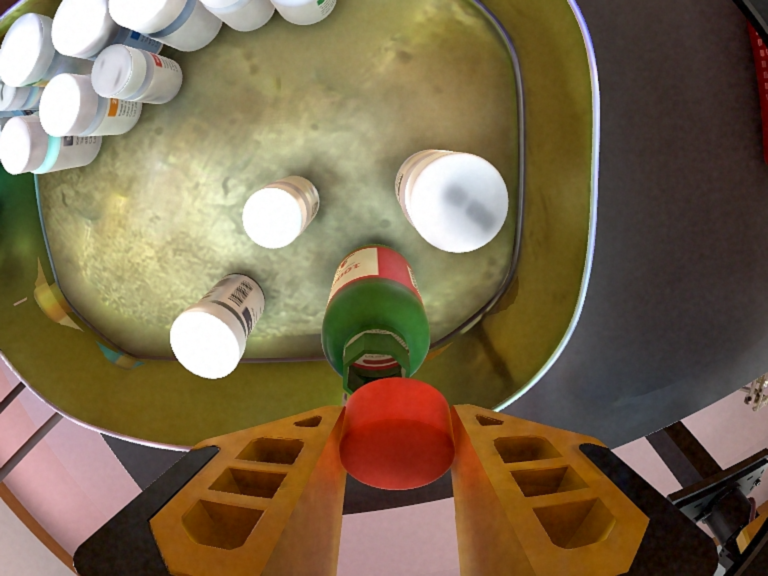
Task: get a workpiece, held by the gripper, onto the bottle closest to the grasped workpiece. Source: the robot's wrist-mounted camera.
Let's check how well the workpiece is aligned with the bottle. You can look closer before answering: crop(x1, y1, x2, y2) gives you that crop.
crop(280, 280, 480, 480)
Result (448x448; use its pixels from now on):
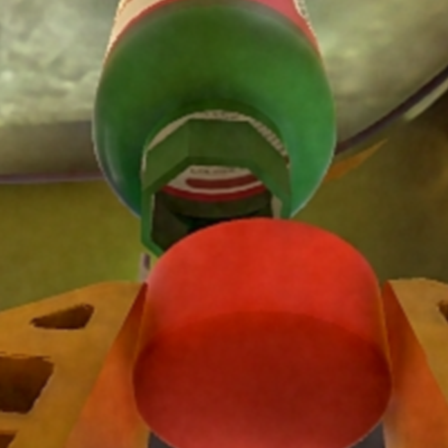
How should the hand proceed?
Tilt the workpiece's rear end 3.6° right and 4.9° closer to the camera, pivoting on its leading end. Move the workpiece 5 mm left and 3 mm farther from the camera. Then push it straight on.
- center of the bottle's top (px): (214, 222)
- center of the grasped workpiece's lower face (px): (262, 305)
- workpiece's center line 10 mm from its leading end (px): (261, 370)
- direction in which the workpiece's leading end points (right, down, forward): [0.03, -0.44, 0.90]
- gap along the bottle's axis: 22 mm
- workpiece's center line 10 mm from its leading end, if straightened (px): (267, 364)
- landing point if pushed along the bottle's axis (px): (252, 202)
